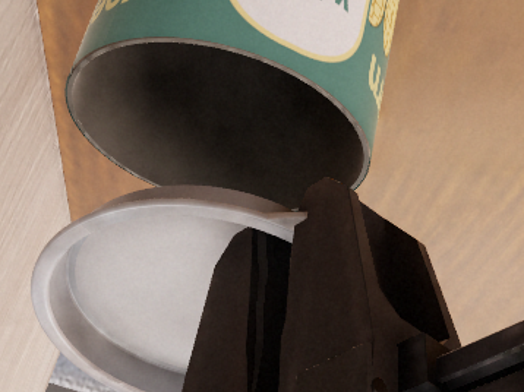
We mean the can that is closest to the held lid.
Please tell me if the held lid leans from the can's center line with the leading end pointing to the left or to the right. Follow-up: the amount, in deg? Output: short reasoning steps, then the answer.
Leading end at (214, 290)
10 mm back along its center line: (205, 332)
If it were straight, that would be at (202, 338)
The difference has a component of 1.0 px to the right
At about 5.28 px/mm, that's 1.0 / 5.28 = 0.2 mm
Its back end leans asin(0.2 / 10) = 1° that way, so its leading end points to the left
Final answer: Left, 1 deg

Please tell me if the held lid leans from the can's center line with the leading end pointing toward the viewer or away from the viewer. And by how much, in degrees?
Away, 17 deg

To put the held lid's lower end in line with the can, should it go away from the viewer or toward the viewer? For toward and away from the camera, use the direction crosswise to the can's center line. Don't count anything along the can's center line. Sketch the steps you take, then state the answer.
Leading end at (214, 290), can at (218, 136)
Gap along the axis ≈ 32.2 mm
Pushed straight in, it lands at (250, 153)
Its miss has a component of 8.2 px away from the viewer
Scale that way ≈ 2.33 px/mm
Offset = 8.2 / 2.33 = 3.5 mm
Final answer: Toward

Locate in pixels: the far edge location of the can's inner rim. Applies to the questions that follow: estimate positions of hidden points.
(204, 199)

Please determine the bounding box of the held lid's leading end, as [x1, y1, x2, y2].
[64, 184, 364, 375]

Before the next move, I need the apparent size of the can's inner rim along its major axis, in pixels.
299 px

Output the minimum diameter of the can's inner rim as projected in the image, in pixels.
148 px

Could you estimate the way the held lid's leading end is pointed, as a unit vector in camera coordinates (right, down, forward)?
[0.07, -0.69, 0.72]

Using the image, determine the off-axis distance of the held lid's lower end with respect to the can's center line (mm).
8.2 mm
